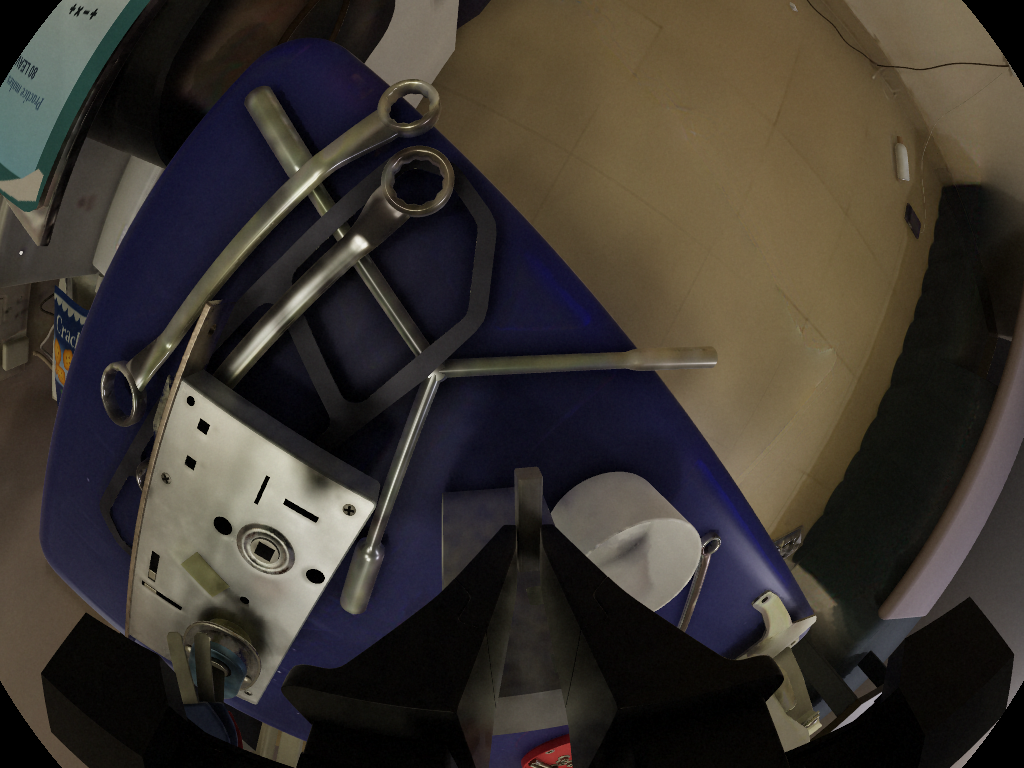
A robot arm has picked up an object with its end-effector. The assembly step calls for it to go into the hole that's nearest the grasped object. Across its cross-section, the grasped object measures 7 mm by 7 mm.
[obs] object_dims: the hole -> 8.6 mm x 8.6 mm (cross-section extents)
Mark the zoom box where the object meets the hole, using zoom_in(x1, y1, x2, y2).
zoom_in(440, 460, 620, 640)
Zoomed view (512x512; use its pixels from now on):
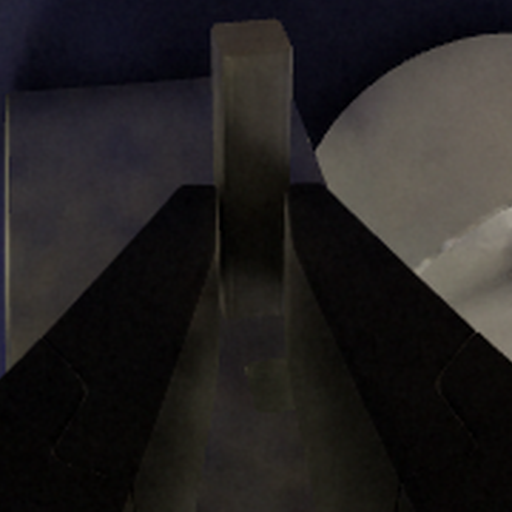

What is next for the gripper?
Tilt the object's rear end 4° toward the viewer, pivoting on its leading end. Shift the object 4.3 mm to the right. Then push it straight in.

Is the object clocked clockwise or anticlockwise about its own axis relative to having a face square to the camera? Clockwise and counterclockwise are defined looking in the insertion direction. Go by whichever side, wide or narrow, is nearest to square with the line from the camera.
Anticlockwise

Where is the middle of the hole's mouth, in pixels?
(286, 383)

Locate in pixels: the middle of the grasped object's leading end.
(250, 299)

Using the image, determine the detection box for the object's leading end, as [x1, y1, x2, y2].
[214, 277, 288, 322]

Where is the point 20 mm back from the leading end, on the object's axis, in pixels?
(251, 148)

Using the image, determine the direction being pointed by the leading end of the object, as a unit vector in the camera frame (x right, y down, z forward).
[0.02, 0.97, 0.23]

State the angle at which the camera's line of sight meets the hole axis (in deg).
43

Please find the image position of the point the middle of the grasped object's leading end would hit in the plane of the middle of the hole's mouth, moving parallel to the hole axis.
(250, 382)

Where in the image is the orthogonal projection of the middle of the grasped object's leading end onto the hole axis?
(289, 300)

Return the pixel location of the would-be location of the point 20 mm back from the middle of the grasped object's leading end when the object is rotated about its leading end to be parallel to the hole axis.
(251, 156)

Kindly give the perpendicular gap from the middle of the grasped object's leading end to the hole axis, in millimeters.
4.3
